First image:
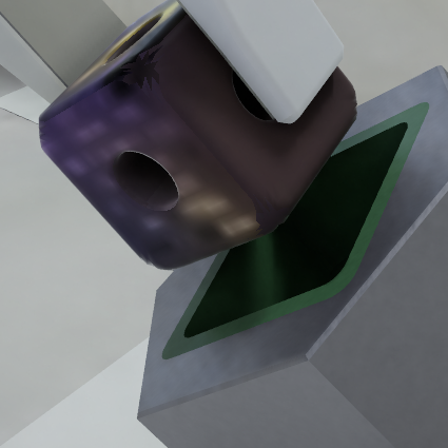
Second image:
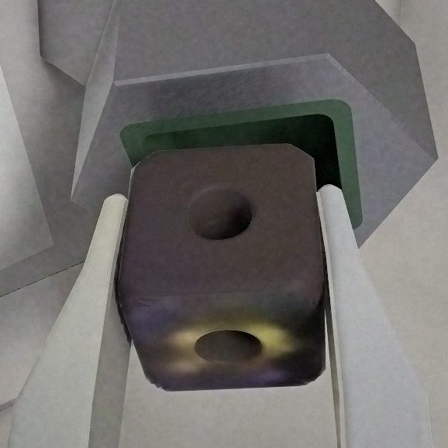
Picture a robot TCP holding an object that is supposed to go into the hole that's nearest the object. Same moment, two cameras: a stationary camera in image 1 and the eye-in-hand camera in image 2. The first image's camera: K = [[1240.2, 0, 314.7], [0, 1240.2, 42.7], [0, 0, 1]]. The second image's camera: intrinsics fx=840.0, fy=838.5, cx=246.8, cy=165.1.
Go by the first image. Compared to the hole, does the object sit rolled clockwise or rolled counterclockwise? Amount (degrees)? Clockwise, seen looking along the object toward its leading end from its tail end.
clockwise, 5°
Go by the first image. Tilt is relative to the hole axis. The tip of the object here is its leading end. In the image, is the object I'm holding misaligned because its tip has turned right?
No
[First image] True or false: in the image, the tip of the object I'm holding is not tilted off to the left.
False
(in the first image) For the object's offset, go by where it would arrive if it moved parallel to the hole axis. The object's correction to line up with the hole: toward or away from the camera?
Toward
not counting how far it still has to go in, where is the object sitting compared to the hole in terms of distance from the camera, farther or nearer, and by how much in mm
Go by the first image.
farther, 5.3 mm
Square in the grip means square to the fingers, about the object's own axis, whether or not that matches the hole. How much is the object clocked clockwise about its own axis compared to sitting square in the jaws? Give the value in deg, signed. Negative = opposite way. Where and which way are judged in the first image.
-1
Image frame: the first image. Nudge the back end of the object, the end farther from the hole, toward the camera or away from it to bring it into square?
Toward the camera
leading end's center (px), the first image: x=265, y=192
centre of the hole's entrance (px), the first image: x=296, y=228
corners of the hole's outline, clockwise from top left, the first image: x=264, y=188, x=412, y=117, x=338, y=279, x=177, y=342
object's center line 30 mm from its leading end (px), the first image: x=150, y=59
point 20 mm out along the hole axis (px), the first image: x=216, y=144
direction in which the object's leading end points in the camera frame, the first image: [0.62, 0.76, 0.21]
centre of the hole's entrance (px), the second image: x=249, y=182
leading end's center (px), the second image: x=229, y=198
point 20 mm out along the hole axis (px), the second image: x=251, y=263
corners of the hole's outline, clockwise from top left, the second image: x=138, y=135, x=332, y=111, x=346, y=222, x=181, y=240
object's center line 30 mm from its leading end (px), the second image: x=228, y=327
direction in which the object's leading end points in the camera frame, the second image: [-0.01, -0.74, 0.67]
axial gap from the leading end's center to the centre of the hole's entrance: 6.5 mm
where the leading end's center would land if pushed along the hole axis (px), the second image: x=229, y=173
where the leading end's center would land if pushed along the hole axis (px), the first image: x=290, y=218
